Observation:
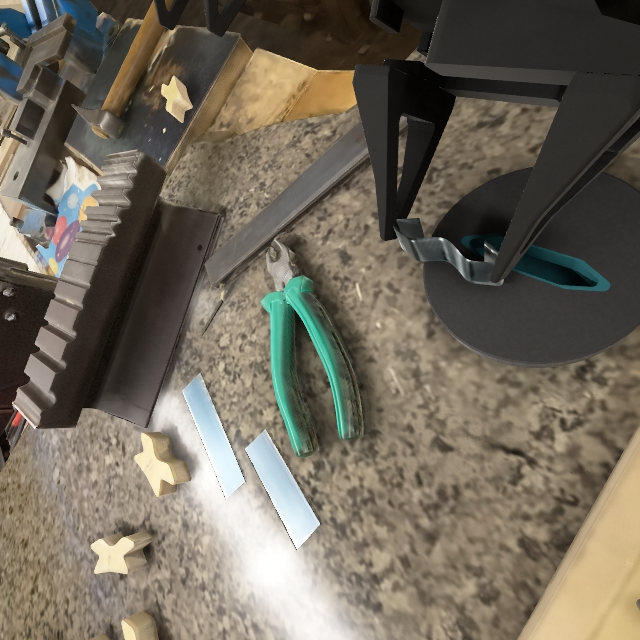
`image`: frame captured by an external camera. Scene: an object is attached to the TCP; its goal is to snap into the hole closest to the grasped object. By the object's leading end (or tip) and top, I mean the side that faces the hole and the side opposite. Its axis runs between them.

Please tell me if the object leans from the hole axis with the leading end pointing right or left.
Left
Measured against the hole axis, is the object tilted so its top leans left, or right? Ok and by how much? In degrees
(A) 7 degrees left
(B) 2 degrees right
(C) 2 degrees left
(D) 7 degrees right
D
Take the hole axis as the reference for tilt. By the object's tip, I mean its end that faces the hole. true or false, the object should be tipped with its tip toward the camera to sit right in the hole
false
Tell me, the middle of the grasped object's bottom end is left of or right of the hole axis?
Left
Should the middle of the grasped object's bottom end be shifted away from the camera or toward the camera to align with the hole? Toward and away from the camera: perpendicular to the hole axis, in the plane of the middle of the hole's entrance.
Toward
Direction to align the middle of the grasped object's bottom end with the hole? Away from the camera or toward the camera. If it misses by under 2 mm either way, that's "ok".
Toward
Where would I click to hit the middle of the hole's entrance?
[528, 259]
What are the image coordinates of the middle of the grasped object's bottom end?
[448, 261]
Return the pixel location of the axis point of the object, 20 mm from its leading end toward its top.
[444, 242]
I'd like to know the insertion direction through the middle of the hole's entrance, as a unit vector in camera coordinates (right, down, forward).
[0.50, 0.23, 0.84]
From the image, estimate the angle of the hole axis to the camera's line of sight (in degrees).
22 degrees
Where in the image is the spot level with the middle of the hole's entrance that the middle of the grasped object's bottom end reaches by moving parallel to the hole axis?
[449, 263]
